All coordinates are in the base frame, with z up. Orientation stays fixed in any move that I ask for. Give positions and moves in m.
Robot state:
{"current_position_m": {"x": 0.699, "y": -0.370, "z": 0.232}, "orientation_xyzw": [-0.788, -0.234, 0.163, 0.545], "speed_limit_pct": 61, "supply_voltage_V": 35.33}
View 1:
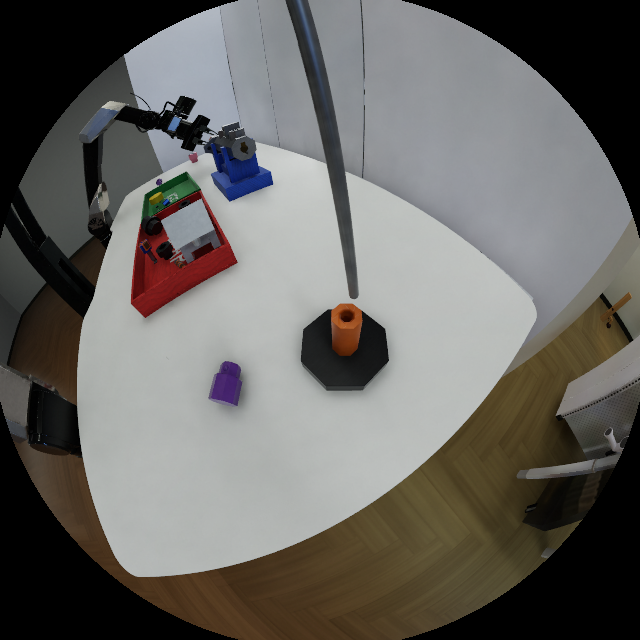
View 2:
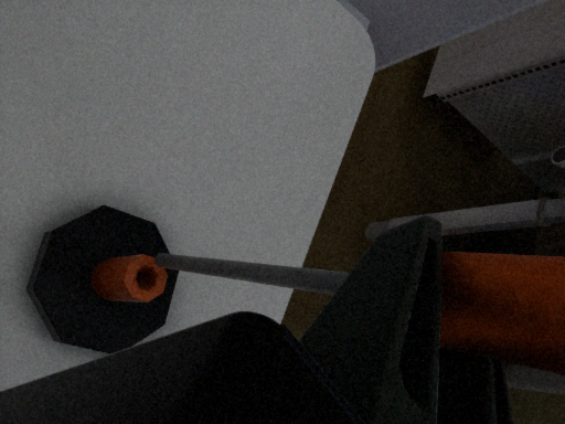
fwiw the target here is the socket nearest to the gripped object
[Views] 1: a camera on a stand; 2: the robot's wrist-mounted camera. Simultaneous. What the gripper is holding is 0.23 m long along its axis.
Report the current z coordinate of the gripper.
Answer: 0.232 m

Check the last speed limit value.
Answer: 61%

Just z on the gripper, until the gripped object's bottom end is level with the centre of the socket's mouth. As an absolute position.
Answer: {"x": 0.699, "y": -0.370, "z": 0.220}
